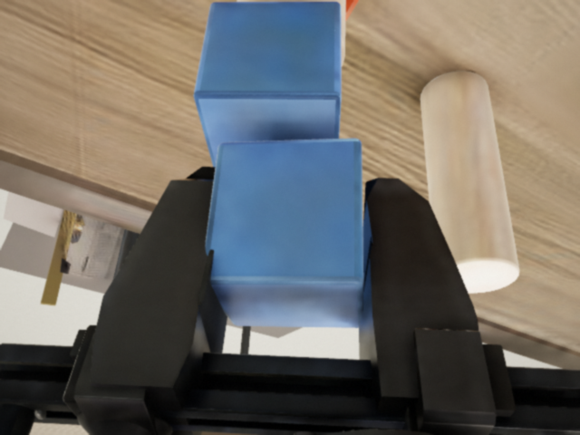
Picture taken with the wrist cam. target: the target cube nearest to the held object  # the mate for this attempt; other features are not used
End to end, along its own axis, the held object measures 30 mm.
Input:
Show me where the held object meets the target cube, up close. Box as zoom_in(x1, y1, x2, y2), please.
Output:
zoom_in(150, 40, 450, 340)
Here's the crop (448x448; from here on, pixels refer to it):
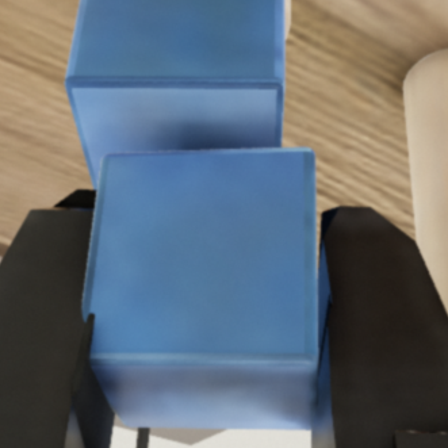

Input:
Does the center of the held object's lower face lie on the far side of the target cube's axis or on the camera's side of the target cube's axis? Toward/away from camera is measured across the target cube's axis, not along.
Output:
Far side

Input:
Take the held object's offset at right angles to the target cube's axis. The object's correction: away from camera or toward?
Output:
Toward the camera.

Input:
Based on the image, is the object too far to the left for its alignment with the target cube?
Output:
No

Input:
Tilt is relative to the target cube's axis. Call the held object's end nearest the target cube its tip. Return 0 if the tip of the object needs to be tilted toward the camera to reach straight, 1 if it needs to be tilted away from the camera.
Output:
1

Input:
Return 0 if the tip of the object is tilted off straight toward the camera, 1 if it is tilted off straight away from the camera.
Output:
0

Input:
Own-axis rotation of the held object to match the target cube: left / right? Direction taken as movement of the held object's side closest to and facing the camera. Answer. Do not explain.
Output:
Right

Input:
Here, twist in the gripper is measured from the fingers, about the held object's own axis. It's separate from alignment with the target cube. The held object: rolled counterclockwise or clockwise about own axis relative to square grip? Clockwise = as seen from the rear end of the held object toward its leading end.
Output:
Counterclockwise

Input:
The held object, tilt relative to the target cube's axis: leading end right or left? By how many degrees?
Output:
0°

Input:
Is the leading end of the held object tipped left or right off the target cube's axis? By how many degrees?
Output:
0°

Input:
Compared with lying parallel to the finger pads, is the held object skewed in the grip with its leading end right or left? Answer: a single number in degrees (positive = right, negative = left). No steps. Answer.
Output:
0

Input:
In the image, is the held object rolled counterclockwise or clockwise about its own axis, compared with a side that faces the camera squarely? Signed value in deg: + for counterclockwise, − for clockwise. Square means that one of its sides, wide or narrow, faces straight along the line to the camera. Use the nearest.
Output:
+8
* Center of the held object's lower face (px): (217, 203)
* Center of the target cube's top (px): (180, 150)
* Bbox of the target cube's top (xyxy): [60, 81, 286, 206]
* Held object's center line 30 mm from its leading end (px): (207, 398)
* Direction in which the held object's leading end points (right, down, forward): [0.05, -0.89, 0.45]
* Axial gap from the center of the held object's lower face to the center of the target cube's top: 5.4 mm
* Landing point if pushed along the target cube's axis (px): (218, 174)
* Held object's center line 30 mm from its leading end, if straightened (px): (208, 393)
